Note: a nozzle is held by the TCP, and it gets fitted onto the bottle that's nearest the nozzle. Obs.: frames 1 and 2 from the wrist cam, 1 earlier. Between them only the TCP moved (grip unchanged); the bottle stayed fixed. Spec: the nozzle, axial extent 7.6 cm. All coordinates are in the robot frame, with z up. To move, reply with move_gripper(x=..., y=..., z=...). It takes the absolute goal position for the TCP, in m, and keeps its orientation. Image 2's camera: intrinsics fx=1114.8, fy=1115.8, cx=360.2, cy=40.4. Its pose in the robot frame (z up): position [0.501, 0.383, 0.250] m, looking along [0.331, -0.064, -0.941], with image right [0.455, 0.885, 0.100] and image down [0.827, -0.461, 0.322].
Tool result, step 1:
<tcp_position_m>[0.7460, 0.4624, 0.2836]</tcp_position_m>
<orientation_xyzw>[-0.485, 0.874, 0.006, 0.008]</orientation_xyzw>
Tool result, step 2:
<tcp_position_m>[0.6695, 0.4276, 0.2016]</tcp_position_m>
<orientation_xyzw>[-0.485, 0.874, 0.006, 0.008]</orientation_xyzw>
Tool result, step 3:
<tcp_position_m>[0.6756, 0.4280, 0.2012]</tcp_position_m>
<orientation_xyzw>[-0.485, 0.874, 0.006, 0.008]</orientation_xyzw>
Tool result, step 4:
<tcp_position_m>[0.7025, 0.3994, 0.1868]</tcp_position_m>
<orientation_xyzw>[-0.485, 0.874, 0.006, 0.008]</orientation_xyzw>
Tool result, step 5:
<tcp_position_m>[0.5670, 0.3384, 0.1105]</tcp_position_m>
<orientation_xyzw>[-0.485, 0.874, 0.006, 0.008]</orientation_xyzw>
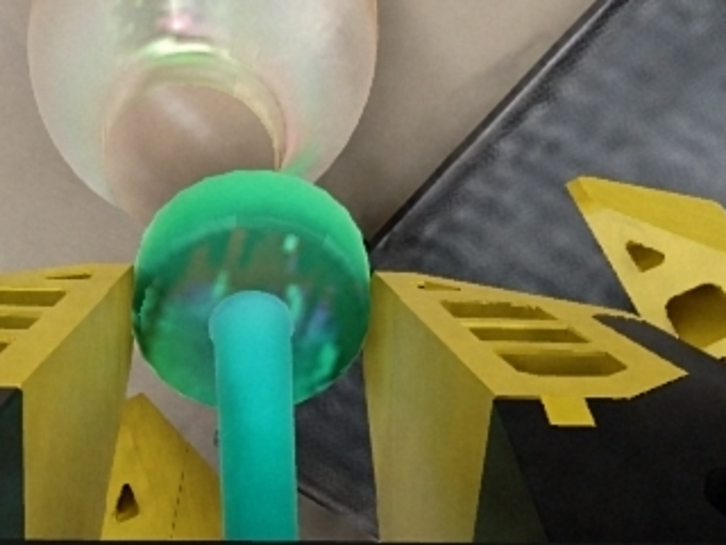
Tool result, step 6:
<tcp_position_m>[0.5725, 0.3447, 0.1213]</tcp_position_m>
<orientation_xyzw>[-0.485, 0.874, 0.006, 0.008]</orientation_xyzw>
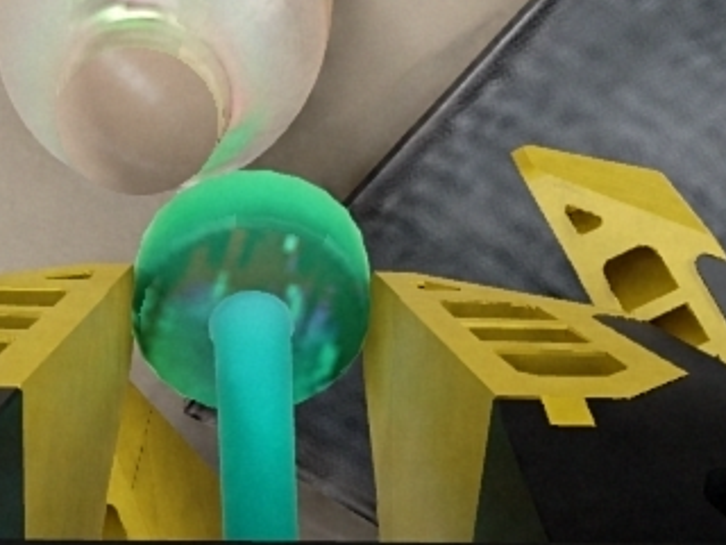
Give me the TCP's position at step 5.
[0.5670, 0.3384, 0.1105]
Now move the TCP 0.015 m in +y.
move_gripper(x=0.5725, y=0.3597, z=0.1213)
